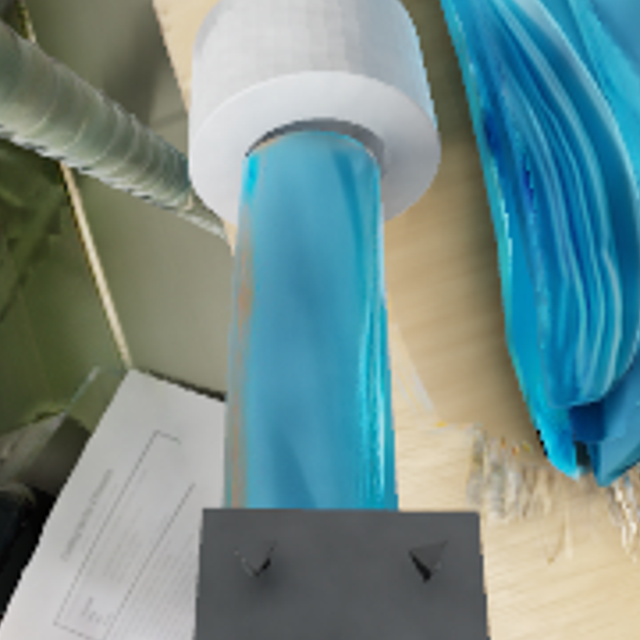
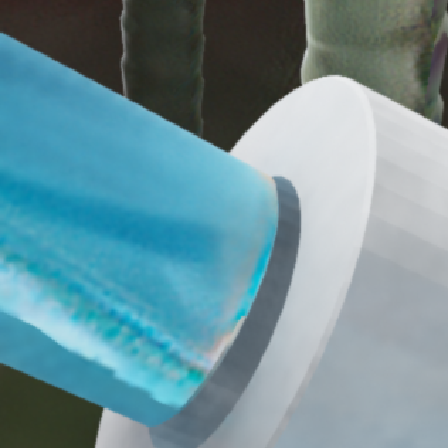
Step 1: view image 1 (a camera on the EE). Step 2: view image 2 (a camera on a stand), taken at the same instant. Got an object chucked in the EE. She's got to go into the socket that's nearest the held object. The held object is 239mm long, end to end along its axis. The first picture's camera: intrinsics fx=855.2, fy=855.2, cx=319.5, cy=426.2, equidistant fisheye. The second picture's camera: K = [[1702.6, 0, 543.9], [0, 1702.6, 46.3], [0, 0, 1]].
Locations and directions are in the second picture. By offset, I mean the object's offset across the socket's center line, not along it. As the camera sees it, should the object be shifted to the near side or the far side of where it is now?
the near side
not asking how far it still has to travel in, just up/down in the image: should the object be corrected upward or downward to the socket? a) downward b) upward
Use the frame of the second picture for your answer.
a
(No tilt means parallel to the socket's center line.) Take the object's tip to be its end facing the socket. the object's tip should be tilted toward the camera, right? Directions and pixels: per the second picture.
no
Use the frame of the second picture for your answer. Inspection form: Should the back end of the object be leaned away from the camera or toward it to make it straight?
The back end should be leaned 3° toward the camera.
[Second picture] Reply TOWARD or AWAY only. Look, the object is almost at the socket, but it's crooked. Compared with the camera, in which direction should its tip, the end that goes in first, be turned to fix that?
AWAY
